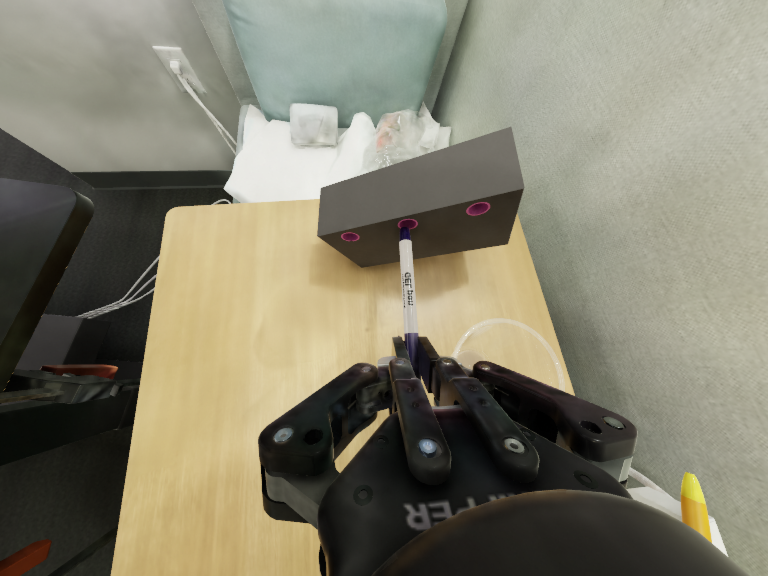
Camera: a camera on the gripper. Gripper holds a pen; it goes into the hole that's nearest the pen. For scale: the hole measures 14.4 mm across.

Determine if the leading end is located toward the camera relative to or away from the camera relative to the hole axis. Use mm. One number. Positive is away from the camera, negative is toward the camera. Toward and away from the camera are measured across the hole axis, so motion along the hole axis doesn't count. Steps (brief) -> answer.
Leading end at (404, 227), hole at (407, 224)
Gap along the axis ≈ 0.5 mm
Pushed straight in, it lands at (404, 227)
Its miss has a component of 2.5 px away from the camera
Scale that way ≈ 0.62 px/mm
Offset = 2.5 / 0.62 = 4.0 mm
So: 4.0
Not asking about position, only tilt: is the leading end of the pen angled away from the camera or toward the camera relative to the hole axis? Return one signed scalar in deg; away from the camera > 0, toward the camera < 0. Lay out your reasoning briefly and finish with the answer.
If it were straight, the pen would be seen about 60° from end-on
It's seen about 58° from end-on
Its tail end leans 60 - 58 = 2° toward the camera, so its leading end points away from the camera
So: 2
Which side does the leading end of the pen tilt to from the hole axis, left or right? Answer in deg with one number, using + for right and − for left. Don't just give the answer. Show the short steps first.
Leading end at (404, 227)
50 mm back along its center line: (407, 282)
If it were straight, that would be at (406, 282)
The difference has a component of 0.9 px right
At about 1.25 px/mm, that's 0.9 / 1.25 = 0.7 mm
Its tail end leans asin(0.7 / 50) = 1° that way, so its leading end points left
So: -1
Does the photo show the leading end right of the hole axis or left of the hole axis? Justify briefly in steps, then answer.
Leading end at (404, 227), hole at (407, 224)
Gap along the axis ≈ 0.5 mm
Pushed straight in, it lands at (404, 227)
Its miss has a component of 3.5 px left
Scale that way ≈ 1.17 px/mm
Offset = 3.5 / 1.17 = 3.0 mm
So: Left
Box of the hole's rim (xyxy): [399, 219, 416, 228]
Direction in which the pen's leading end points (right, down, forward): [-0.02, -0.95, 0.30]
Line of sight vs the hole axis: 59 degrees
